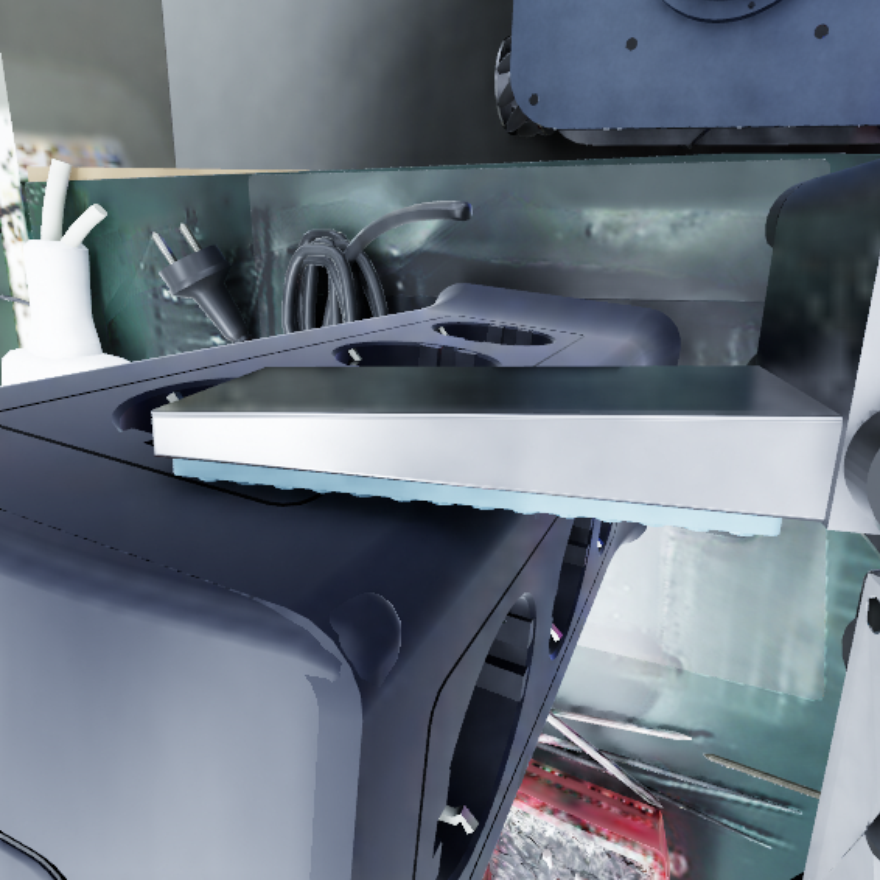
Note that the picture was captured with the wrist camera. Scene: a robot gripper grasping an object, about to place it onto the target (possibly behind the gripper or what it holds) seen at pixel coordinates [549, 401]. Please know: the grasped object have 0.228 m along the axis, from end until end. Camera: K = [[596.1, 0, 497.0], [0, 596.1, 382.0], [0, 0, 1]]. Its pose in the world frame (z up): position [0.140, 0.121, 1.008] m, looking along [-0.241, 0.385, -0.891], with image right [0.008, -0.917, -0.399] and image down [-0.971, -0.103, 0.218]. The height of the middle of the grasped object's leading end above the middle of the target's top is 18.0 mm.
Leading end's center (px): (538, 412)
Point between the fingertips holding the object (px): (165, 723)
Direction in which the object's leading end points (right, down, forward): [0.33, -0.17, 0.93]
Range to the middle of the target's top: 27.2 cm
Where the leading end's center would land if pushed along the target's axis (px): (551, 402)
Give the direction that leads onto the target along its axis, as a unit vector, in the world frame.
[0.00, 0.00, -1.00]
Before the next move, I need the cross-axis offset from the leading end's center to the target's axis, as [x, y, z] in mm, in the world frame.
[0.2, 1.1, 0.0]
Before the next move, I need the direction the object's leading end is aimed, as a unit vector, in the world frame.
[-0.06, 0.07, -1.00]
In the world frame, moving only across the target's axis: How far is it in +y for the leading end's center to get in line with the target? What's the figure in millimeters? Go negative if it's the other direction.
+1.1
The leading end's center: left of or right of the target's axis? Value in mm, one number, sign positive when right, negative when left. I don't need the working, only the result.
+1.1
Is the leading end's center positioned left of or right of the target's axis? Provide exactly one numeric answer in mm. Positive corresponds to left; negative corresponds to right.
-1.1
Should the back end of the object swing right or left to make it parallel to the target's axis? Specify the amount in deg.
4° left
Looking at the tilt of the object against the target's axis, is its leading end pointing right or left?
Left
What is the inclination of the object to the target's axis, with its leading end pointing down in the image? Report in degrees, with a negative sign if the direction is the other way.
+3
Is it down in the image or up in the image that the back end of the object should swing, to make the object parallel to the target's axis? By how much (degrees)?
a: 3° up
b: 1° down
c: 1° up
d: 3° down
d
